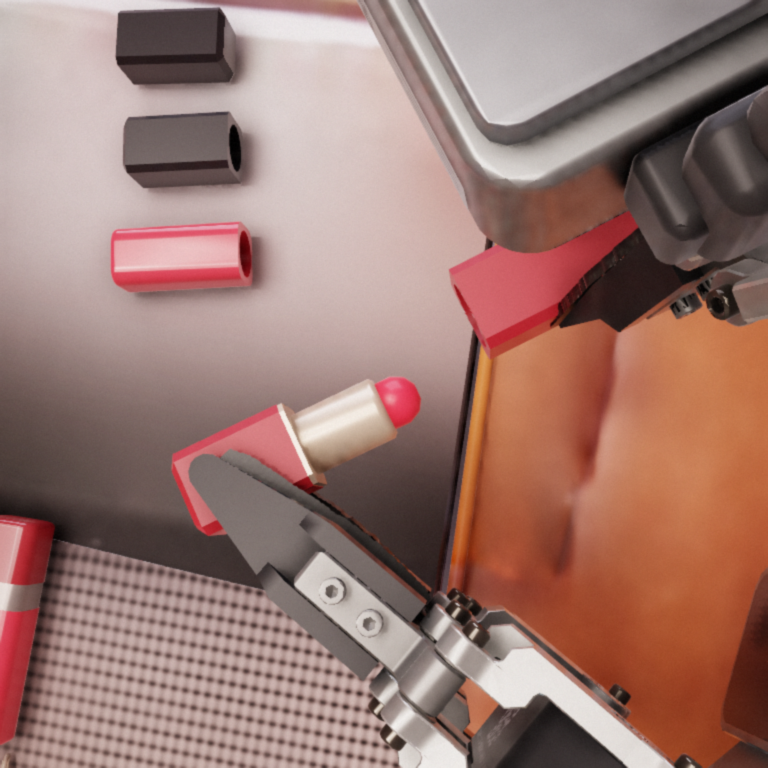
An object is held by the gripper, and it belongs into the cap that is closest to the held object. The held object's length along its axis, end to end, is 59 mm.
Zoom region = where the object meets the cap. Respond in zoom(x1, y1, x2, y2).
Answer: zoom(170, 160, 580, 570)
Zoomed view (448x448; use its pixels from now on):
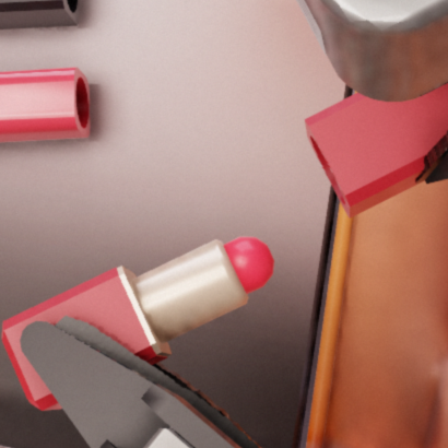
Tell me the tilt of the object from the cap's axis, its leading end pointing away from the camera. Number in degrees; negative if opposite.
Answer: 2
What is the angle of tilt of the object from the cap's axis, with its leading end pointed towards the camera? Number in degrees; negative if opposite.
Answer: -2
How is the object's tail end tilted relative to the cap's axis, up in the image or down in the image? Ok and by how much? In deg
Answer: 1° up
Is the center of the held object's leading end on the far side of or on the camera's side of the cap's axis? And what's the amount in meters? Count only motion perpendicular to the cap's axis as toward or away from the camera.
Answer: Unclear from this view: probably between 0.0070 m to the camera's side and 0.0060 m to the far side. A closer look or another angle would help.
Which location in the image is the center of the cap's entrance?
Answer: [327, 170]
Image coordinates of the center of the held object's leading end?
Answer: [270, 252]
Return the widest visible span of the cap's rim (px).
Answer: 77
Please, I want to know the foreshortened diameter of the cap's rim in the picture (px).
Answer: 6
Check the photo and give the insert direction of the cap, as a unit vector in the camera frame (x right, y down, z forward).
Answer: [0.89, -0.45, -0.04]
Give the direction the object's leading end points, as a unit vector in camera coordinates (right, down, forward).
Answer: [0.90, -0.43, -0.01]
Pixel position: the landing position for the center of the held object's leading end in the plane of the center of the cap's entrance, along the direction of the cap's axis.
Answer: [348, 213]
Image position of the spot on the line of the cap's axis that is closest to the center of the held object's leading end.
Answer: [248, 210]
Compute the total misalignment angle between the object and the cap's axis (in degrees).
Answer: 2
